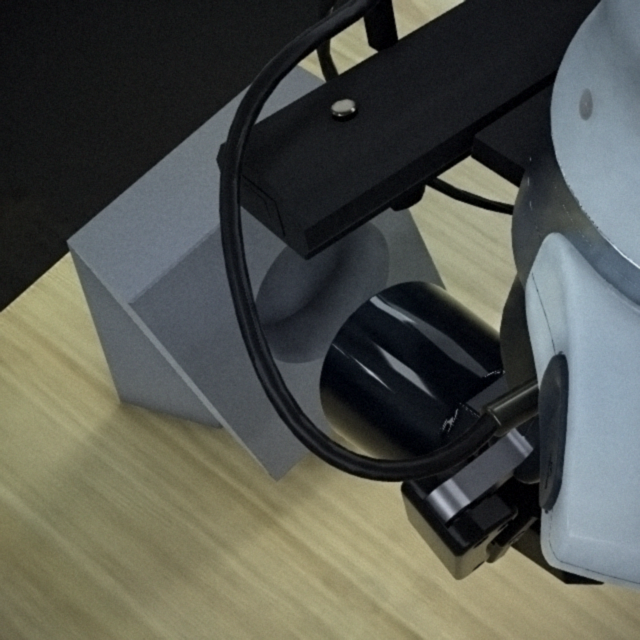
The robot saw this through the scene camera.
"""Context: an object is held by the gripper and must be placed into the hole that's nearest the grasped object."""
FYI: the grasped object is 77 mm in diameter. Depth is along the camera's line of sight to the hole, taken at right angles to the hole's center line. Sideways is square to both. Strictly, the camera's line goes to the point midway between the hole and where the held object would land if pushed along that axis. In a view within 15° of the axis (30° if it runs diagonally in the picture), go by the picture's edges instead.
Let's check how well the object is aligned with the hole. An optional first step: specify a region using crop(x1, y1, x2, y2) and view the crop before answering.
crop(110, 180, 500, 570)
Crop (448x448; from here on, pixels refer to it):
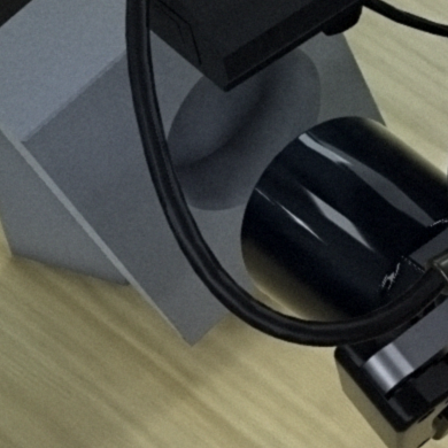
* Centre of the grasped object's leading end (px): [324, 210]
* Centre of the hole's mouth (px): [245, 128]
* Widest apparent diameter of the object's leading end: 205 px
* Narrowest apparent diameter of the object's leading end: 140 px
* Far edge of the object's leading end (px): [377, 251]
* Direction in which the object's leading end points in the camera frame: [-0.55, -0.40, 0.73]
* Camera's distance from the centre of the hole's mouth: 54.2 cm
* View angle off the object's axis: 47°
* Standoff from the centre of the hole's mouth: 64.5 mm
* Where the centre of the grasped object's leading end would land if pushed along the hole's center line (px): [226, 128]
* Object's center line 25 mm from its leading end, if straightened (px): [367, 245]
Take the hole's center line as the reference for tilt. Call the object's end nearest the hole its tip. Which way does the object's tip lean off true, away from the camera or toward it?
Away
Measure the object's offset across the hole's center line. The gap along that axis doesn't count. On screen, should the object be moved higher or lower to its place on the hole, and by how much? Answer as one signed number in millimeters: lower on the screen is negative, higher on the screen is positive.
+5.2 mm
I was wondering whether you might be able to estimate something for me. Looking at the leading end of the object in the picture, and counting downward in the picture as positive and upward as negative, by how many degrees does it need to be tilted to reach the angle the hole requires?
-3°
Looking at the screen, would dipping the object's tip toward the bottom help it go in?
No
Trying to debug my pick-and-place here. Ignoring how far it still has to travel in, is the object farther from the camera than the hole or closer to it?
Closer
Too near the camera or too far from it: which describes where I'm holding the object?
Too near the camera.
